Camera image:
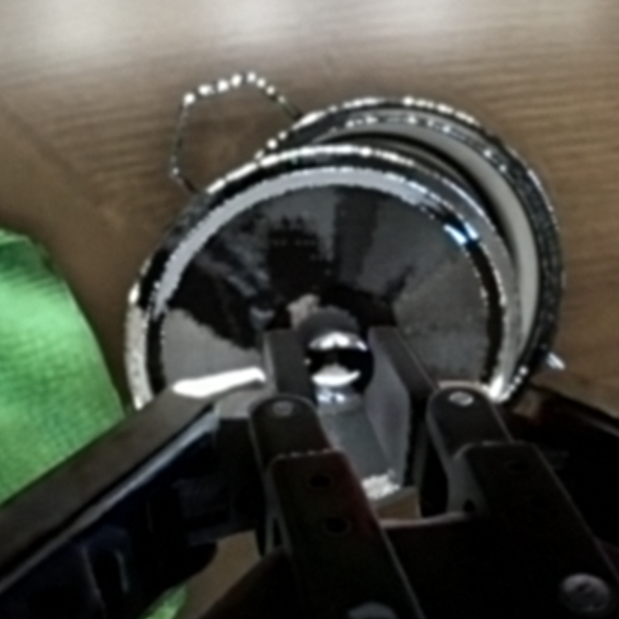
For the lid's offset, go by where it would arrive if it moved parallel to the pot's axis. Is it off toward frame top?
No
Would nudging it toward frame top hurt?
No
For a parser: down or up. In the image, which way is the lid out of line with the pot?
down
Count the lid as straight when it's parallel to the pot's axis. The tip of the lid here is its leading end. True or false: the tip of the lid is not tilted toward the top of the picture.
False
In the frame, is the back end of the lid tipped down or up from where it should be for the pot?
down
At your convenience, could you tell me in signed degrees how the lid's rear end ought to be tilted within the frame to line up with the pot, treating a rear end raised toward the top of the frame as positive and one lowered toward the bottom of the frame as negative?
+12°
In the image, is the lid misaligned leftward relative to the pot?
Yes
